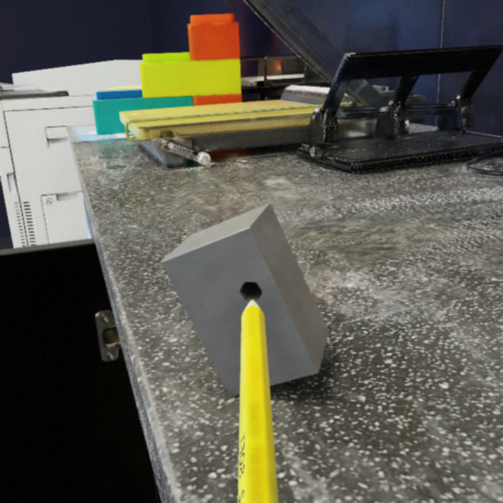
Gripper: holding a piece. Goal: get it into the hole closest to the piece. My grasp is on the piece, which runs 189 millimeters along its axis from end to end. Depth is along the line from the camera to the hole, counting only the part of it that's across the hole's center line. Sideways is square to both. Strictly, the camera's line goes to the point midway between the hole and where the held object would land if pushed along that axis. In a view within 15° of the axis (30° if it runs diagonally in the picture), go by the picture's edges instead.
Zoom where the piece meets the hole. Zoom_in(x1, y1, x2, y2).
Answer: zoom_in(180, 240, 280, 340)
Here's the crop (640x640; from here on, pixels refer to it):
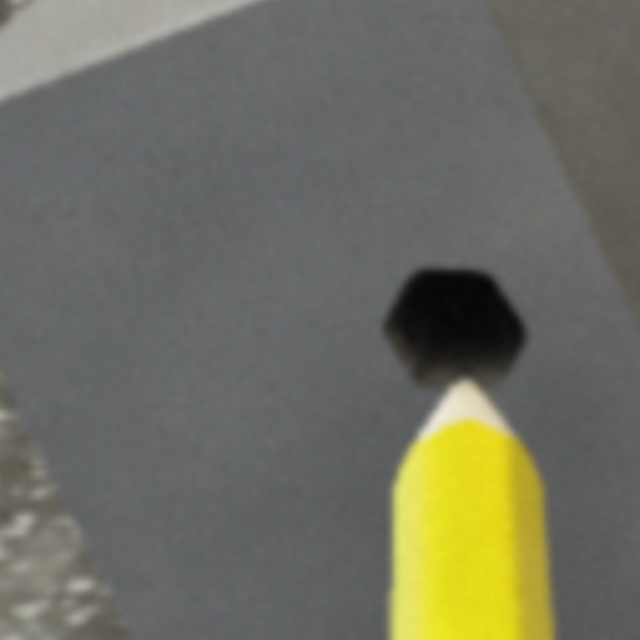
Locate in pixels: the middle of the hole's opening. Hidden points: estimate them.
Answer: (454, 331)
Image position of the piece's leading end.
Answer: (465, 376)
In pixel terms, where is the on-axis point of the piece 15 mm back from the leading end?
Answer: (468, 492)
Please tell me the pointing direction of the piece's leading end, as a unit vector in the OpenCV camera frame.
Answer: [-0.01, -0.31, 0.95]
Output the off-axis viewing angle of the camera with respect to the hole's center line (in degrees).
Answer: 28
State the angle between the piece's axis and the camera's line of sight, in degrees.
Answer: 23
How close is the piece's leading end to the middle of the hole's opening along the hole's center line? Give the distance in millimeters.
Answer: 11.1 mm
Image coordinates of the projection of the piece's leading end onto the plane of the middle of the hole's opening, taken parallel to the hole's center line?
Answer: (512, 297)
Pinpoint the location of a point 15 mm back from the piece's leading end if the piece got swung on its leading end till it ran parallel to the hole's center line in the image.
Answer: (392, 497)
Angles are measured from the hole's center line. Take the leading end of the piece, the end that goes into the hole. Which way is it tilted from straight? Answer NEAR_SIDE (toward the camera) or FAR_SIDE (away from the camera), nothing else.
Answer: FAR_SIDE
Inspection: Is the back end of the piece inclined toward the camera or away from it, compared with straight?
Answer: The back end is inclined 9° toward the camera.
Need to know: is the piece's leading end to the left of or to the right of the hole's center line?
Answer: right
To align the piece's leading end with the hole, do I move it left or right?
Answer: left
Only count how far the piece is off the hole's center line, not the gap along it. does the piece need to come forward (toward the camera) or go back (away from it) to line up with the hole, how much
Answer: back, 3.8 mm
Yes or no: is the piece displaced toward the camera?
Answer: Yes
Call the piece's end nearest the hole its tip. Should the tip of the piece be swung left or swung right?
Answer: It should be swung right.
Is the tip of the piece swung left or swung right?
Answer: It's swung left.
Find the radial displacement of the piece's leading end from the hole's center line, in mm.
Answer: 4.2
